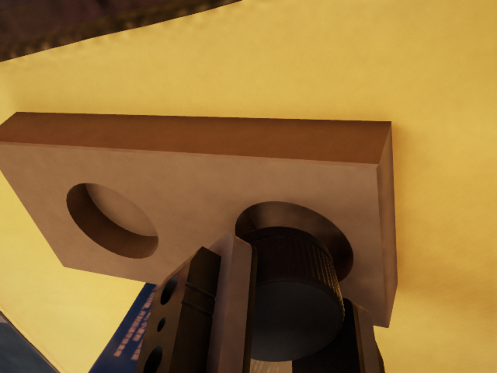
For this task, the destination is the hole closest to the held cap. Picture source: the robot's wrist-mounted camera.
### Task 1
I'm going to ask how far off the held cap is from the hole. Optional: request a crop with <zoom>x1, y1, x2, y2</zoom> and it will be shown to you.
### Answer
<zoom>180, 123, 430, 373</zoom>
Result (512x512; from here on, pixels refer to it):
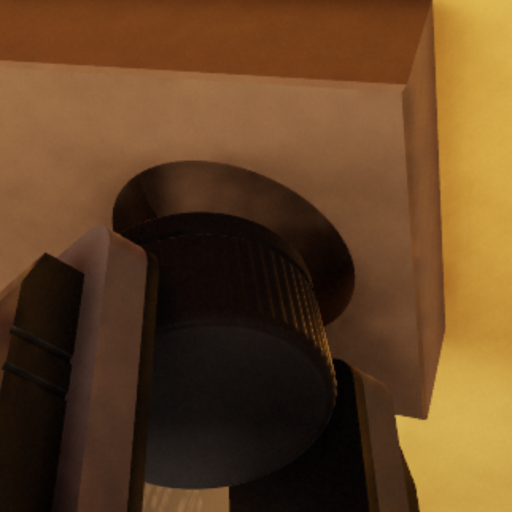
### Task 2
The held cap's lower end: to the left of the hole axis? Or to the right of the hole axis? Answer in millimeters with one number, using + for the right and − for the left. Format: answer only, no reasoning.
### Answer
-2.0
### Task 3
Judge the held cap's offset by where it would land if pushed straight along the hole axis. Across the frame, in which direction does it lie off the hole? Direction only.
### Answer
left
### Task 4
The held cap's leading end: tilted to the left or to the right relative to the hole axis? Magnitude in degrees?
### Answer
21° left
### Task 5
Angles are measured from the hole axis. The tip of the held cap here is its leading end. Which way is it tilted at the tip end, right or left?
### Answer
left
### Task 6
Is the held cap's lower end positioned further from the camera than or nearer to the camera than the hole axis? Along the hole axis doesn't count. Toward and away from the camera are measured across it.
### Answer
further
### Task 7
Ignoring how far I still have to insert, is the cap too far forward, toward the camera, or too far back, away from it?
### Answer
It's too far back.
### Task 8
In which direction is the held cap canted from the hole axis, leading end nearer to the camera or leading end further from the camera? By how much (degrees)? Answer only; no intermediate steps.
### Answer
14° further
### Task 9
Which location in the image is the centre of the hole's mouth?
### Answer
(229, 254)
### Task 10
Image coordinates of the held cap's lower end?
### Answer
(191, 303)
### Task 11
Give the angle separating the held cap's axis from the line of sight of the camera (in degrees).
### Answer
45
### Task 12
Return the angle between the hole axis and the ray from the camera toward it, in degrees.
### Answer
52
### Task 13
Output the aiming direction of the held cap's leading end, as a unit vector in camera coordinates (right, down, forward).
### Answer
[-0.05, -0.57, 0.82]
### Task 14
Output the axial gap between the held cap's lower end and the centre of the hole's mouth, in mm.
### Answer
7.5
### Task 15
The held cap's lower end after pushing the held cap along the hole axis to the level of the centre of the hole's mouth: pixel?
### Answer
(210, 259)
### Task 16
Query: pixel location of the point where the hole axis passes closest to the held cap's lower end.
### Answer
(210, 299)
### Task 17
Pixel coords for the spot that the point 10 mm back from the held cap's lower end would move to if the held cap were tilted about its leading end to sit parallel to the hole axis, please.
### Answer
(164, 367)
